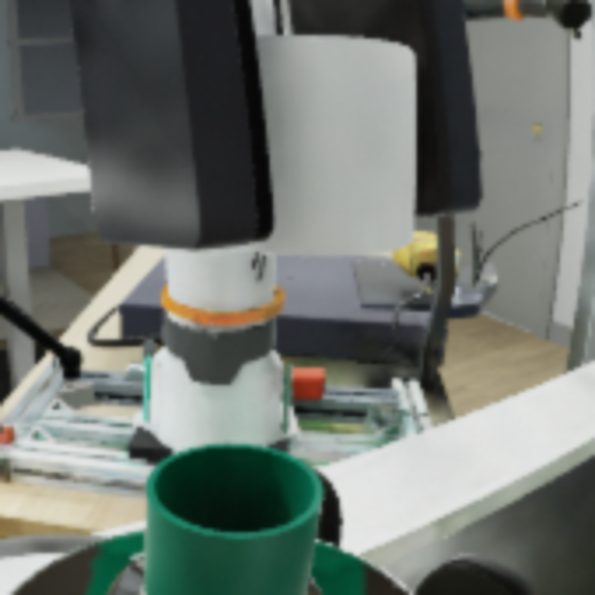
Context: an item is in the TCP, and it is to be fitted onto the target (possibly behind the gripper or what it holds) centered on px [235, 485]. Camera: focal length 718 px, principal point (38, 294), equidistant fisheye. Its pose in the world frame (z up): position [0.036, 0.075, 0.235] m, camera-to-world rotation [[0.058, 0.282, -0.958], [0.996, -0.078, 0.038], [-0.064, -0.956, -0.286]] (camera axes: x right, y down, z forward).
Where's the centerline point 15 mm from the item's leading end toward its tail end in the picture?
(295, 78)
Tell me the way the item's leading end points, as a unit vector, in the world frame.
[0.04, -0.02, -1.00]
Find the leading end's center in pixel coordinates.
(295, 232)
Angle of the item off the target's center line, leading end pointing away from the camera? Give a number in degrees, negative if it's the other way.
-3
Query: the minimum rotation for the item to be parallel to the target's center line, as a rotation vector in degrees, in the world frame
[1, 2, 0]
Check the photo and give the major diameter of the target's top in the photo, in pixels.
176 px
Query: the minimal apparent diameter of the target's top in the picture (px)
95 px
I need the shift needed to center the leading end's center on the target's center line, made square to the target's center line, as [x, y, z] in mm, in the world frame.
[-1.8, -4.7, 0.0]
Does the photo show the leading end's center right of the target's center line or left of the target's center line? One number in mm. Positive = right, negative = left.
5.1
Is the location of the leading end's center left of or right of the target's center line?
Right
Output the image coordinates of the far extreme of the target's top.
(240, 442)
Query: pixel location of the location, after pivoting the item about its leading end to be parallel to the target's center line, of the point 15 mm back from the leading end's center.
(294, 78)
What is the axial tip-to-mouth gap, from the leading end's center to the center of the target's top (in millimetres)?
28.8 mm
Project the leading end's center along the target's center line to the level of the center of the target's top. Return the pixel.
(279, 487)
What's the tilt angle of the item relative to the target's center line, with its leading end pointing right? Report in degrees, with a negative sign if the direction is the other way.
0
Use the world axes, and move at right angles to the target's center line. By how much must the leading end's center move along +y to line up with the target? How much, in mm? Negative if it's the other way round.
-4.7
